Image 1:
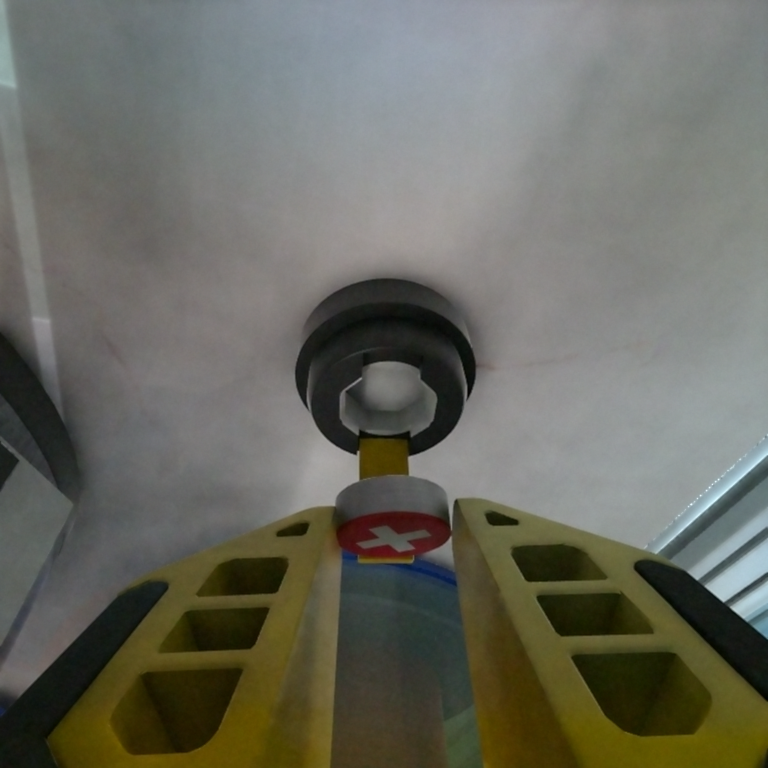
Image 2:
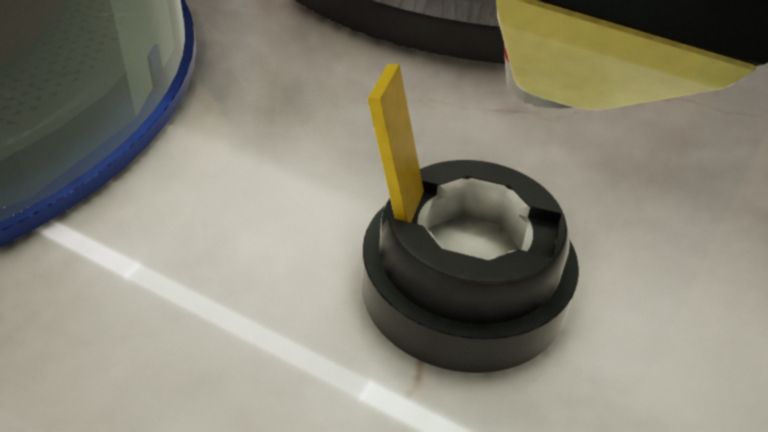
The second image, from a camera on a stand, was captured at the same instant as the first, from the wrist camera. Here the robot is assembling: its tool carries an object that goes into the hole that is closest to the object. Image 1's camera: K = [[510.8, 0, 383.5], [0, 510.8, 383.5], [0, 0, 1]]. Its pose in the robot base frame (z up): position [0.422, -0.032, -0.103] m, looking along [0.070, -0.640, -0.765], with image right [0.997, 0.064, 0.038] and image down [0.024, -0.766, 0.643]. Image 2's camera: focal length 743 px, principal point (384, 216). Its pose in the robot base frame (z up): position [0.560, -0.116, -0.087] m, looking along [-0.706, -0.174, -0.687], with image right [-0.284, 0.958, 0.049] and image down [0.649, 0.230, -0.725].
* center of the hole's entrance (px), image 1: (388, 403)
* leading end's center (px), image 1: (391, 499)
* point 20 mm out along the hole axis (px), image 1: (391, 460)
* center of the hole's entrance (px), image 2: (485, 217)
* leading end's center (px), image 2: (564, 78)
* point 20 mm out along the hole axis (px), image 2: (498, 148)
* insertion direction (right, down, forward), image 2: [-0.05, 0.73, 0.69]
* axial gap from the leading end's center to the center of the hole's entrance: 38.6 mm
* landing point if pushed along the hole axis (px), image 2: (527, 221)
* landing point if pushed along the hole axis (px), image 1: (383, 375)
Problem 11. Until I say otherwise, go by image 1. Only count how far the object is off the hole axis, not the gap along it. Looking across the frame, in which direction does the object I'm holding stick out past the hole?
To the left.
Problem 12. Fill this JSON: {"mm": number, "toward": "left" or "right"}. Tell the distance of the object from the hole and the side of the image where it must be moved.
{"mm": 0.7, "toward": "right"}
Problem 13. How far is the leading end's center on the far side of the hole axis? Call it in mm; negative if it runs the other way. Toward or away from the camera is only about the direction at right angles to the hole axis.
-9.8
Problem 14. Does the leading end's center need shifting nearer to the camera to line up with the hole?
no
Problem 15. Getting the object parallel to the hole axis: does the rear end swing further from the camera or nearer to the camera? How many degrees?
nearer, 13°
